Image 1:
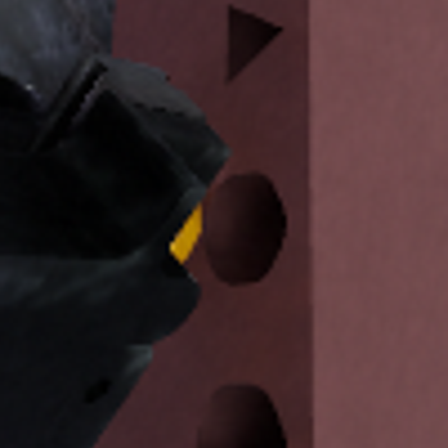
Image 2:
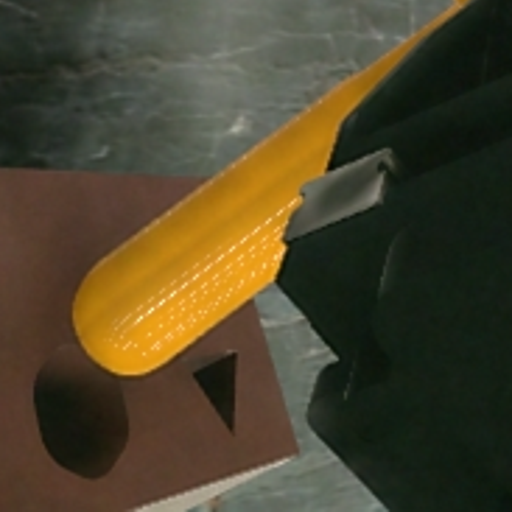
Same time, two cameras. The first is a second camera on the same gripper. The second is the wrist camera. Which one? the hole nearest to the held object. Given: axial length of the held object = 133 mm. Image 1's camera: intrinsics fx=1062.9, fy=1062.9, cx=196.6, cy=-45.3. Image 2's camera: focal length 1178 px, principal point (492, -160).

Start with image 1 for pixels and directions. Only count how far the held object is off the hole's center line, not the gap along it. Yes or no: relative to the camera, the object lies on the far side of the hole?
Yes
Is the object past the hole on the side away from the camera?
Yes
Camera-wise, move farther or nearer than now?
Nearer
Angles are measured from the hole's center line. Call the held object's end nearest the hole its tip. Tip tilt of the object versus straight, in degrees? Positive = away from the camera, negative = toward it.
-16°
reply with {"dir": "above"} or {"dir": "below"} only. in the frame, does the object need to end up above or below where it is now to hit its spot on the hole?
{"dir": "above"}
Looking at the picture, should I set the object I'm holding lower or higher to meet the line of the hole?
higher
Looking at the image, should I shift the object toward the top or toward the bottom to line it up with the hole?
Shift it toward the top of the image.
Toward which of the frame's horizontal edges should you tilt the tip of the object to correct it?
Toward the top edge
